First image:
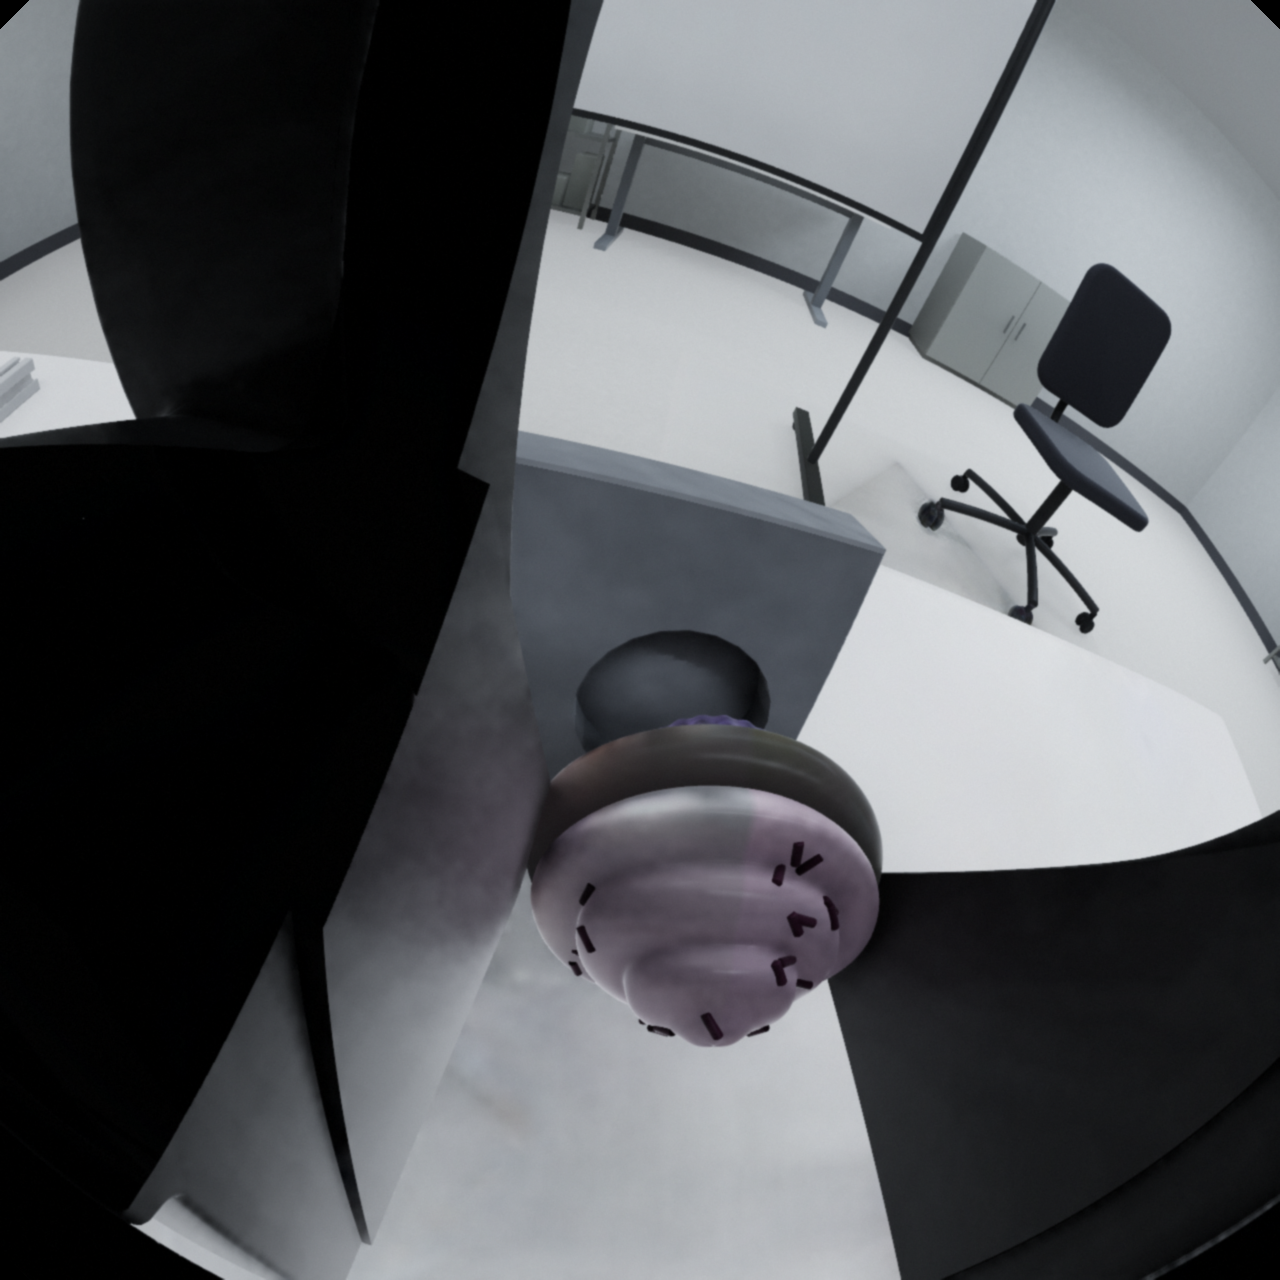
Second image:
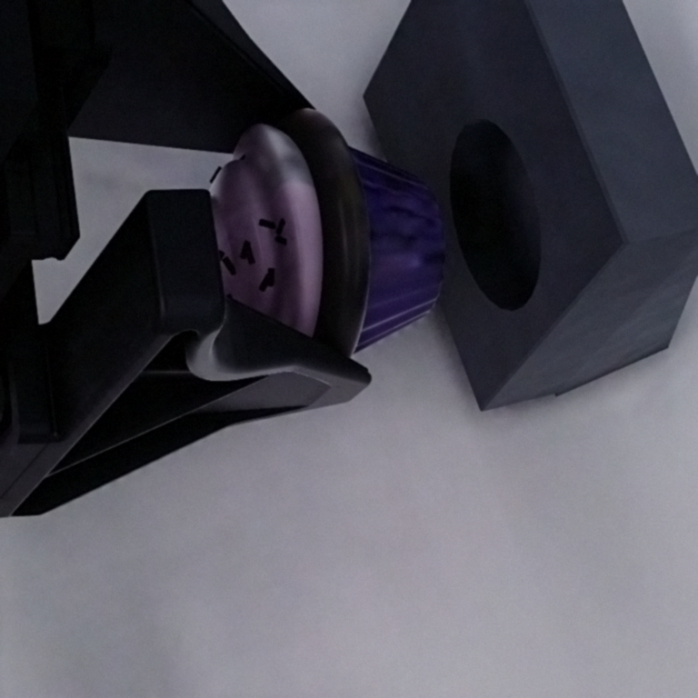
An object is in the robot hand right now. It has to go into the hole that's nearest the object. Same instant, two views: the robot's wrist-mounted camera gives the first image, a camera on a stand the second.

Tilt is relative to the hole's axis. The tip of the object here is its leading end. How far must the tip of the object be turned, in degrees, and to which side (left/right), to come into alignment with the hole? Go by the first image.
5.7 degrees, left
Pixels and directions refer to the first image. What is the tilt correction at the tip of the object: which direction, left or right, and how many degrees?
Left, 5.7°
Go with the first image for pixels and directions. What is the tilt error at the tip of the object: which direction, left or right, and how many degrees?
Right, 5.7°
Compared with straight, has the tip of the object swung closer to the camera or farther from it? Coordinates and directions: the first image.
farther
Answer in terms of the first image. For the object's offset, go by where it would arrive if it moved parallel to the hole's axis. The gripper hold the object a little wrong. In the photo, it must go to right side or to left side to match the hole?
Left side
